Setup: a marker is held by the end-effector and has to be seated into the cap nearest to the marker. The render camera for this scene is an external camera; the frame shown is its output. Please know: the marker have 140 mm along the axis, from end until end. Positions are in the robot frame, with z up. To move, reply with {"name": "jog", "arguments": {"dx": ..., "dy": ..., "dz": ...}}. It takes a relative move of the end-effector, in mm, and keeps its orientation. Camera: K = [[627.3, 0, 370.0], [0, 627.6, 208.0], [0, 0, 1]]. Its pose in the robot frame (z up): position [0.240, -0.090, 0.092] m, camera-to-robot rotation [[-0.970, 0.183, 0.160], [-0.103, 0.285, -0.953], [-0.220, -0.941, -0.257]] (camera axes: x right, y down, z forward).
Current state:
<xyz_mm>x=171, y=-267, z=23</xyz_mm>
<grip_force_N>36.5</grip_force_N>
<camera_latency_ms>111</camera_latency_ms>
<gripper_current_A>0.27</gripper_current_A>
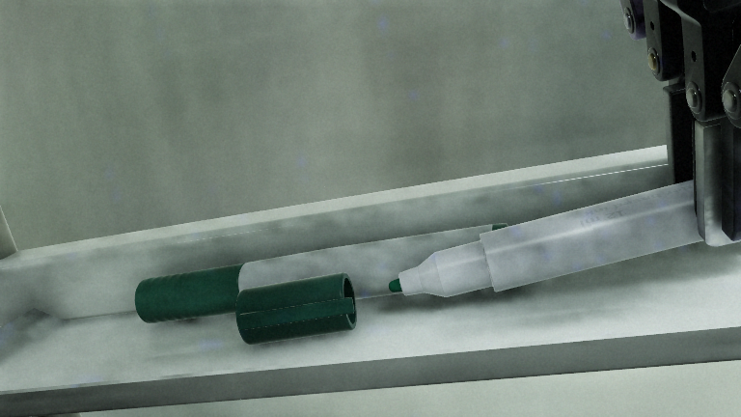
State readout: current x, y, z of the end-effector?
x=171, y=-267, z=23
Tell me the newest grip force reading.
36.5 N
